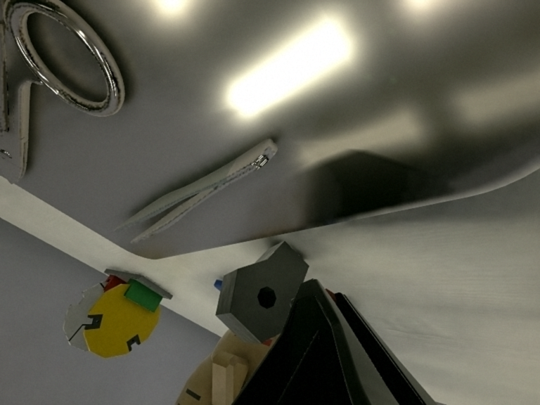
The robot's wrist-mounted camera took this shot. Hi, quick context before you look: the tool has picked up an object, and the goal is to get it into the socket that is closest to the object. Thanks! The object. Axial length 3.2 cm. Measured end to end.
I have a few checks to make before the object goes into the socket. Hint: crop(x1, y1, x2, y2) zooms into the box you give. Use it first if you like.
crop(230, 240, 330, 340)
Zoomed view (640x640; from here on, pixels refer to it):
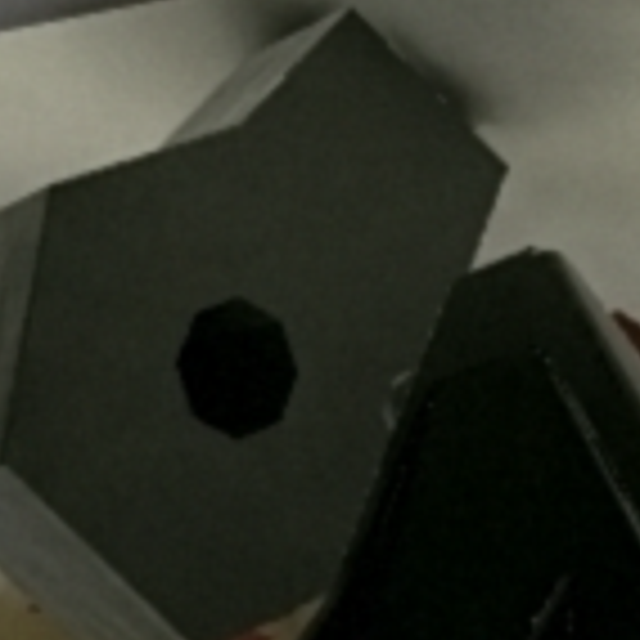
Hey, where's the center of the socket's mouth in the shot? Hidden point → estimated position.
[238, 367]
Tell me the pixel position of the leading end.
[392, 410]
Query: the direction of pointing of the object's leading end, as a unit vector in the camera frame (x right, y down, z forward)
[-0.49, 0.34, 0.81]
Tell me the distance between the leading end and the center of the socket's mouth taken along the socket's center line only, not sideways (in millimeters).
20.0 mm
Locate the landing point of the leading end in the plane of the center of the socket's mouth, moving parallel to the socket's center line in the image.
[283, 426]
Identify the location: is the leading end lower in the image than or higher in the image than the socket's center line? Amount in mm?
Lower, 6.2 mm
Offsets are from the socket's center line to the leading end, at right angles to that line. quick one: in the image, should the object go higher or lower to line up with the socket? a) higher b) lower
a
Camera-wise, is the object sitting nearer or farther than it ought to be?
farther
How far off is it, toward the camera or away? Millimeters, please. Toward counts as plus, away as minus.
-3.9 mm
